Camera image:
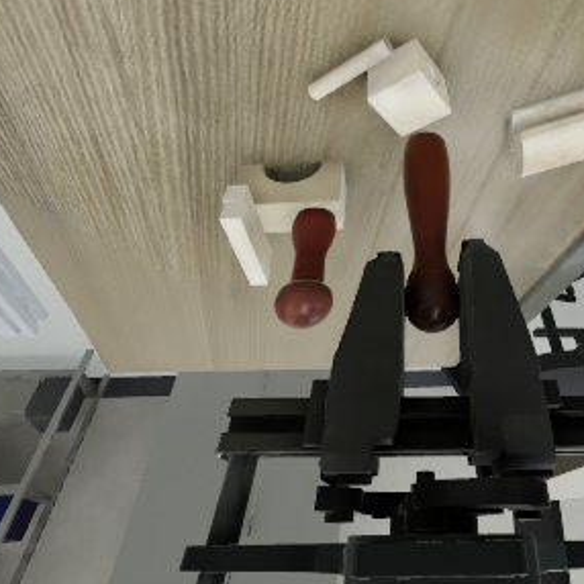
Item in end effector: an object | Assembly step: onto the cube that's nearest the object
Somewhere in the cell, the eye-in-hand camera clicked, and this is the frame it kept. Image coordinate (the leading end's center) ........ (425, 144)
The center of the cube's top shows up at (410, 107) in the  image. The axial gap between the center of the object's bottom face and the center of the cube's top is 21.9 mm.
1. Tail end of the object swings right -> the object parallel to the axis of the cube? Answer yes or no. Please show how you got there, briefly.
Leading end at (425, 144)
50 mm back along its center line: (430, 258)
If it were straight, that would be at (439, 256)
The difference has a component of 9.2 px left
At about 3.04 px/mm, that's 9.2 / 3.04 = 3.0 mm
Its tail end leans asin(3.0 / 50) = 3° that way, so its leading end points right
Final answer: yes
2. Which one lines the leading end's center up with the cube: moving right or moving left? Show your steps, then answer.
Leading end at (425, 144), cube at (410, 107)
Gap along the axis ≈ 21.9 mm
Pushed straight on, it lands at (421, 110)
Its miss has a component of 10.5 px right
Scale that way ≈ 2.15 px/mm
Offset = 10.5 / 2.15 = 4.9 mm
Final answer: left
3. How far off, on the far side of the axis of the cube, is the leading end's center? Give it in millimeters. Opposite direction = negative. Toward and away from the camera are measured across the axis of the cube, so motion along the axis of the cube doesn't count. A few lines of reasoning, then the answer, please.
Leading end at (425, 144), cube at (410, 107)
Gap along the axis ≈ 21.9 mm
Pushed straight on, it lands at (421, 110)
Its miss has a component of 4.1 px away from the camera
Scale that way ≈ 1.6 px/mm
Offset = 4.1 / 1.6 = 2.6 mm
Final answer: 2.6
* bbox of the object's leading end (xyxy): [404, 130, 445, 158]
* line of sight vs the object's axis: 48 degrees
